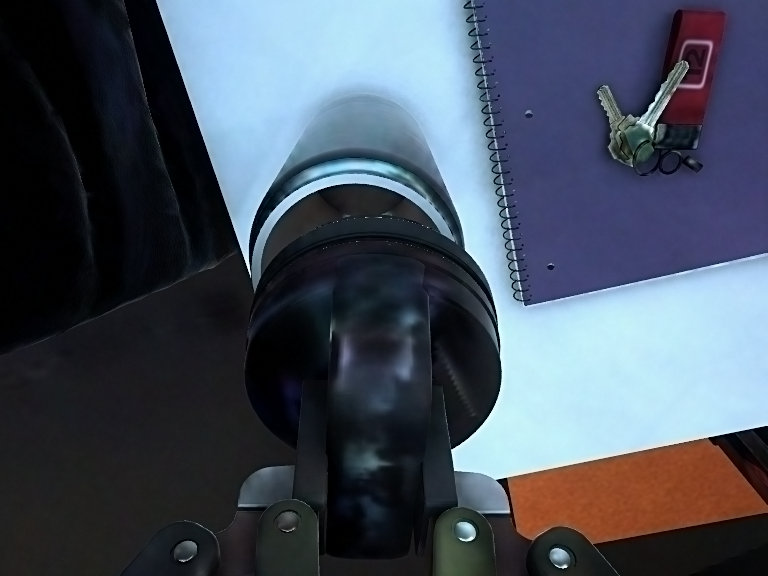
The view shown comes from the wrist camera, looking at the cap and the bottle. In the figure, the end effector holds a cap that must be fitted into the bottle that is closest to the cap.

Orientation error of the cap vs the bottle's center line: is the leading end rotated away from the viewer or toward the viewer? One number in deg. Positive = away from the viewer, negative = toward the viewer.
-13
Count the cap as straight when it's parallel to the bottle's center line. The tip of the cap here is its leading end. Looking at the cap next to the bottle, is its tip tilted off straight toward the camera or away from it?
Its tip is tilted off toward the camera.
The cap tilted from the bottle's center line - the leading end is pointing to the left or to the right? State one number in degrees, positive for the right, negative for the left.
0
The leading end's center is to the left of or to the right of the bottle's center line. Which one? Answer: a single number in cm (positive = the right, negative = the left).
+0.66
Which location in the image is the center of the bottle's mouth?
(355, 276)
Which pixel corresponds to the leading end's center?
(373, 306)
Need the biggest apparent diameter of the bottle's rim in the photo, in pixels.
190
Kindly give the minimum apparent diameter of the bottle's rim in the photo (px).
176
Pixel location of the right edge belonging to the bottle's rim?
(451, 279)
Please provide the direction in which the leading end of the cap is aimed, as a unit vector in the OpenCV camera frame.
[-0.01, -0.59, 0.81]
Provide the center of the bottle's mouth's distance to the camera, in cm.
23.6 cm
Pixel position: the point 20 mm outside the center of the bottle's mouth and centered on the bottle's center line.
(354, 298)
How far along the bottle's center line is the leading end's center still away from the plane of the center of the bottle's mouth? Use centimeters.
2.61 cm
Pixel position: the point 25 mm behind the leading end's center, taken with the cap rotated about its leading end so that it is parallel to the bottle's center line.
(374, 341)
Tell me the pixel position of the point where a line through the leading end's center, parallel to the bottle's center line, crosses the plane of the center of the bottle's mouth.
(373, 276)
